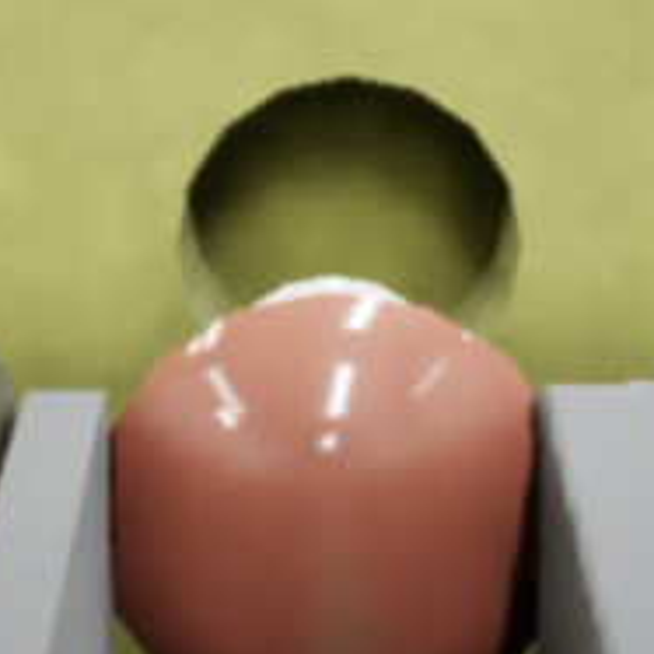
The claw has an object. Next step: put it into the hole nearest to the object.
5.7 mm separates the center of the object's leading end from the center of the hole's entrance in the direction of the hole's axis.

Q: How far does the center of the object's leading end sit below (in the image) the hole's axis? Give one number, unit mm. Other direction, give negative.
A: 3

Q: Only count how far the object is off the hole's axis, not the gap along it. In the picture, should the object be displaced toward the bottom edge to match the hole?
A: No
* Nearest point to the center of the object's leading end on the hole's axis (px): [350, 296]

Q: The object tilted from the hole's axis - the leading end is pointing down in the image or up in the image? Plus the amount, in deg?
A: 6° up
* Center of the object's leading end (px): [333, 390]
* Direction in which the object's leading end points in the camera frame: [-0.04, -0.45, 0.89]
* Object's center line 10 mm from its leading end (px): [335, 536]
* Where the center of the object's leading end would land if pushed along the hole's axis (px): [333, 338]
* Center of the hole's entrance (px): [349, 248]
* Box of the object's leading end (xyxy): [212, 276, 453, 501]
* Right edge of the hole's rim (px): [521, 247]
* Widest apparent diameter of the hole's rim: 345 px
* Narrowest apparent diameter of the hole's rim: 330 px
